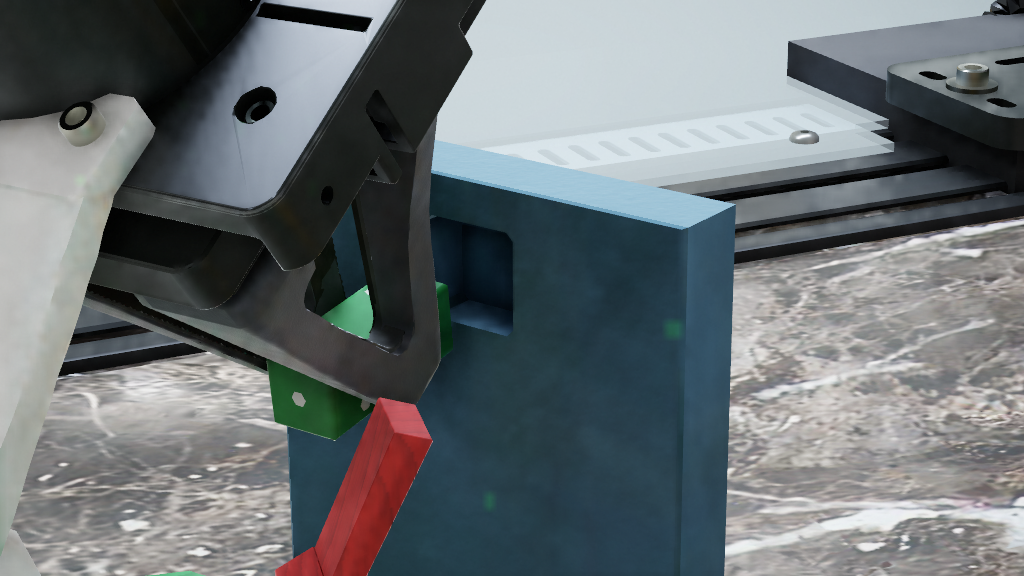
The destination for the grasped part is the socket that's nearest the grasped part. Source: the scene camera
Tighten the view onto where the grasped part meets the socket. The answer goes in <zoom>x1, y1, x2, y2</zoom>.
<zoom>160, 80, 580, 500</zoom>
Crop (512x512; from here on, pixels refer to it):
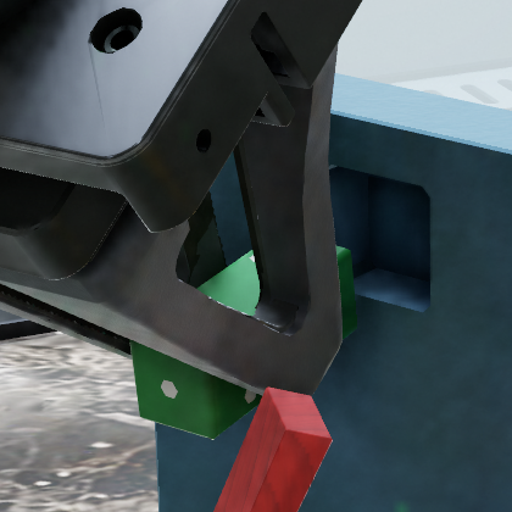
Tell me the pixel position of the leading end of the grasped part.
(319, 279)
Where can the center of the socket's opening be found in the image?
(376, 238)
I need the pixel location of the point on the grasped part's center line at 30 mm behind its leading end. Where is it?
(195, 369)
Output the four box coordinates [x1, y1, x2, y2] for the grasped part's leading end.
[276, 227, 362, 330]
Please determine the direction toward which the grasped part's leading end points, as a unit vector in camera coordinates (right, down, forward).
[0.55, -0.42, 0.73]
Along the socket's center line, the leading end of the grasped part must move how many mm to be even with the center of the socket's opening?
3 mm
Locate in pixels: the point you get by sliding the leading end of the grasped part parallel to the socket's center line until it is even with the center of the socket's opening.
(331, 273)
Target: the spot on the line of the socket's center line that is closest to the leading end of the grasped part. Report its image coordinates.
(365, 243)
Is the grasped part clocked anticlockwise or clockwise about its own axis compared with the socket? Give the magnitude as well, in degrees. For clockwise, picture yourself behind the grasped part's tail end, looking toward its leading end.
Clockwise, 1°
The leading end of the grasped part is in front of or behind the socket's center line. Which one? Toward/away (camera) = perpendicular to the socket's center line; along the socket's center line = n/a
Behind
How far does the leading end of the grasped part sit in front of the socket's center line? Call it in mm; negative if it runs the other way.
-11
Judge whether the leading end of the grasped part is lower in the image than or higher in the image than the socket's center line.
Lower
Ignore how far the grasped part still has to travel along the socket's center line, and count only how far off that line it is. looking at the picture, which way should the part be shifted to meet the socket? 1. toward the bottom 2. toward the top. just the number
2
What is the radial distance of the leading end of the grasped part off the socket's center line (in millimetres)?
12 mm
